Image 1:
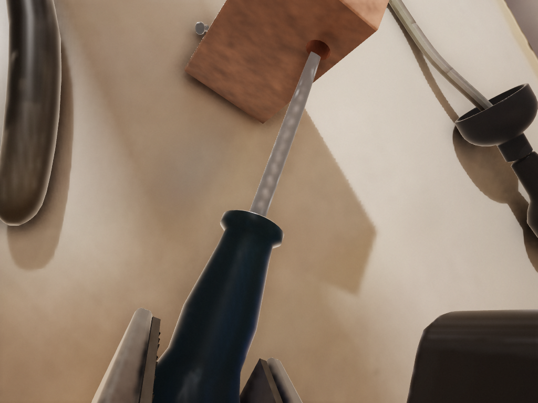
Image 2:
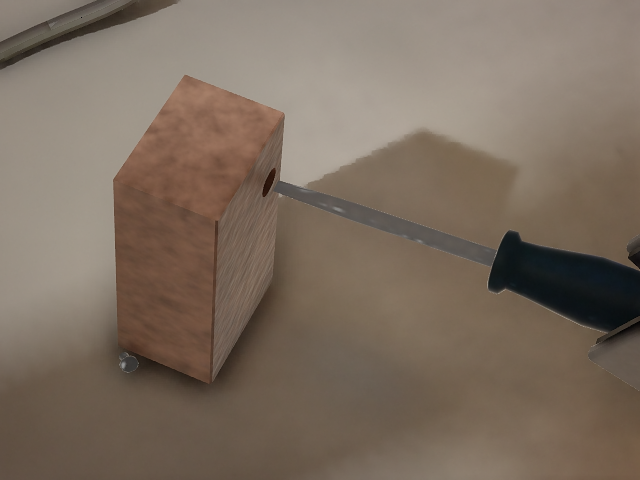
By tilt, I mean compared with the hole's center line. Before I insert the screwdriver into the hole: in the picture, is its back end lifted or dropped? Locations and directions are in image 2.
Lifted
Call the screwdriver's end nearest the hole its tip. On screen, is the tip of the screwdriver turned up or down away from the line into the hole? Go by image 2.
down
